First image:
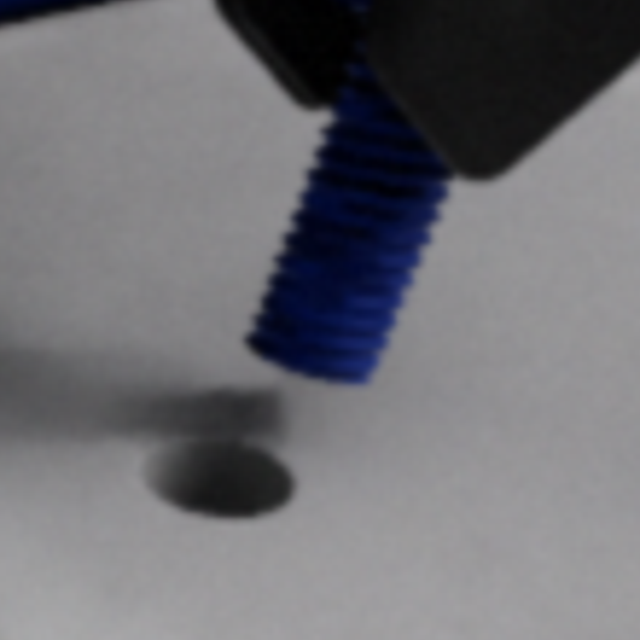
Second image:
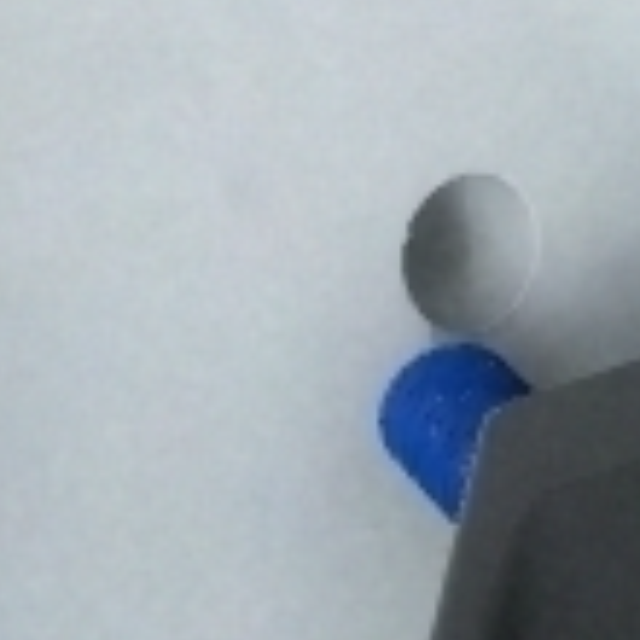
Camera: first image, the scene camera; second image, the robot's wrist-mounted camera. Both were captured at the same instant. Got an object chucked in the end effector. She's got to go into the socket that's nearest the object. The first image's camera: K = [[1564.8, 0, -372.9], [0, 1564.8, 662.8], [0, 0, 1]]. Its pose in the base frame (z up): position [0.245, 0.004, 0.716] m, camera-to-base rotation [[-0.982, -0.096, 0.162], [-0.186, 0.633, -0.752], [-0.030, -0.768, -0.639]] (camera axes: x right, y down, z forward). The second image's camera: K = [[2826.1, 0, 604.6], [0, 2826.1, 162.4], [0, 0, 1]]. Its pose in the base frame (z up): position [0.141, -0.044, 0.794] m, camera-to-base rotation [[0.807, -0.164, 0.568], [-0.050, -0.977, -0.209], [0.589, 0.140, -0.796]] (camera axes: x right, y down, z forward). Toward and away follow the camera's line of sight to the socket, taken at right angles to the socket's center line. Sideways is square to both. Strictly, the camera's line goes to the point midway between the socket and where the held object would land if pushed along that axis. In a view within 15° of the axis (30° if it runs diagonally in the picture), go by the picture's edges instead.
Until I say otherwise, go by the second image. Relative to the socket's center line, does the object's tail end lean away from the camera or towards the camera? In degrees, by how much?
3 deg towards
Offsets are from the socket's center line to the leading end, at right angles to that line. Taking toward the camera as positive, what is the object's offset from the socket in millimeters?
2 mm
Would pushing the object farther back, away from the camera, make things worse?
No
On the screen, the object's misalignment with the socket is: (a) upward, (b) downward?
(b) downward
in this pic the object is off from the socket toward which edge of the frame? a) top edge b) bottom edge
b
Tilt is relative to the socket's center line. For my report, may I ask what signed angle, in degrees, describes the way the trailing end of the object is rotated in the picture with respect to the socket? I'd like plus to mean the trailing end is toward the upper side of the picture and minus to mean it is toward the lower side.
-14°
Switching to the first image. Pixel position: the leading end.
(307, 361)
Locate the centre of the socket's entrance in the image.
(215, 474)
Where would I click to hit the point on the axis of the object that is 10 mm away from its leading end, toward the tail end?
(369, 202)
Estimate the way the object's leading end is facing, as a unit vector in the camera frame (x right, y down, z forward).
[-0.16, 0.86, 0.49]
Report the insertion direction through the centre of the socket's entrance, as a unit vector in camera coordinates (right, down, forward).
[0.03, 0.77, 0.64]
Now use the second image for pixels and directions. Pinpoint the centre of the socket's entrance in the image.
(472, 253)
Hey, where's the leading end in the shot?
(444, 404)
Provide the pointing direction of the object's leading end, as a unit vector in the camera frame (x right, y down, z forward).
[-0.46, -0.36, 0.81]
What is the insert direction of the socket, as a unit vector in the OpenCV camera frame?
[-0.59, -0.14, 0.80]
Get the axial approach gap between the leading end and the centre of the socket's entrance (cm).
0.4
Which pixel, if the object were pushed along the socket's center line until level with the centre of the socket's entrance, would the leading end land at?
(401, 388)
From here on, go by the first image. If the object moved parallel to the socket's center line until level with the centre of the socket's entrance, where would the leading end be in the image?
(290, 423)
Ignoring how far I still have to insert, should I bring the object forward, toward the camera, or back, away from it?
I should bring it forward.
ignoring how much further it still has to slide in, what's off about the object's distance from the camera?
it's too far
